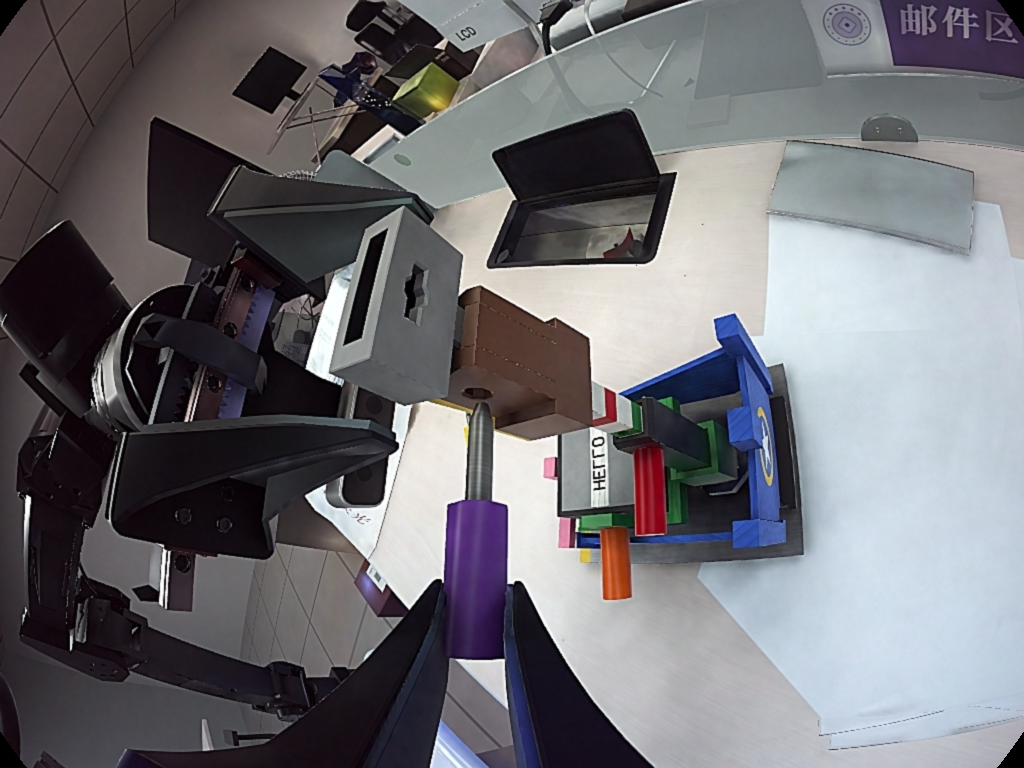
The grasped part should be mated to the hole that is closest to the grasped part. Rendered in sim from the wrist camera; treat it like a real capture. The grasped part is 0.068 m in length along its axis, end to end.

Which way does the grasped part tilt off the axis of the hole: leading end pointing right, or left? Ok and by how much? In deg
1° left
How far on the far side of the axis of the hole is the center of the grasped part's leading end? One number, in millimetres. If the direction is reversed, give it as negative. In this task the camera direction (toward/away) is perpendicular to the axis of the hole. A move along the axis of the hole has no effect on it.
+1.6
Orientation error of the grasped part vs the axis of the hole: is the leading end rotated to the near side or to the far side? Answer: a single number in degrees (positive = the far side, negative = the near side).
+9
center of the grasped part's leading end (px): [482, 404]
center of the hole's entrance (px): [476, 393]
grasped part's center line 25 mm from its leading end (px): [478, 489]
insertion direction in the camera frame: [0.03, -0.92, 0.38]
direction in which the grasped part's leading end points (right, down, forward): [0.00, -0.85, 0.52]
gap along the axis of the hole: 2.6 mm
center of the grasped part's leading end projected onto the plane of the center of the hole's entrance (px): [482, 395]
